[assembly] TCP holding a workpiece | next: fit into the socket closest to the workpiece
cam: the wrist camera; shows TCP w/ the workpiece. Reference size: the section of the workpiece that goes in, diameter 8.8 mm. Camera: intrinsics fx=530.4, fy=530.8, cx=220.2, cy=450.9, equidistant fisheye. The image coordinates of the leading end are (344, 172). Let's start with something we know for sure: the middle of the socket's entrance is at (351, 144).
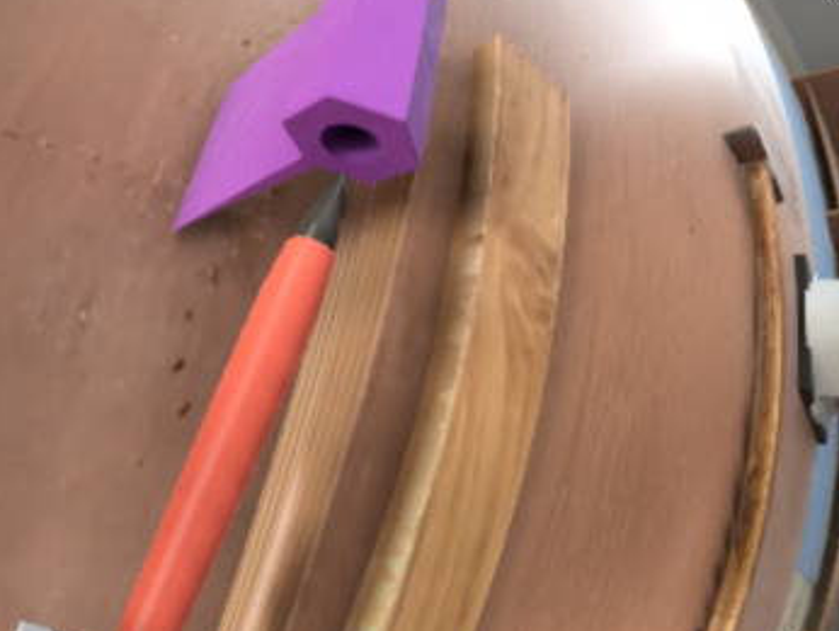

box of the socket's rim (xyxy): [320, 124, 381, 162]
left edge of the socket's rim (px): (320, 135)
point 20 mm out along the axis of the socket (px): (320, 254)
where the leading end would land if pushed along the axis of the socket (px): (351, 145)
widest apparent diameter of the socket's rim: 64 px
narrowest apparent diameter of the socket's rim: 35 px
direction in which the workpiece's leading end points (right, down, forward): [0.39, -0.92, -0.08]
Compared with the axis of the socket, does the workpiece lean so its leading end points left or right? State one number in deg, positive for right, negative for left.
6
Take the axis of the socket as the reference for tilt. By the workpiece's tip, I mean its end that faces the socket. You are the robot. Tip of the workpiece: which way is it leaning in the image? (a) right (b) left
a
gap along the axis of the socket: 5.3 mm
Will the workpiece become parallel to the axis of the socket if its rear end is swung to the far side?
no
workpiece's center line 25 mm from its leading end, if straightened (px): (302, 321)
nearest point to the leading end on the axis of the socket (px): (343, 170)
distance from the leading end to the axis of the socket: 0.4 mm
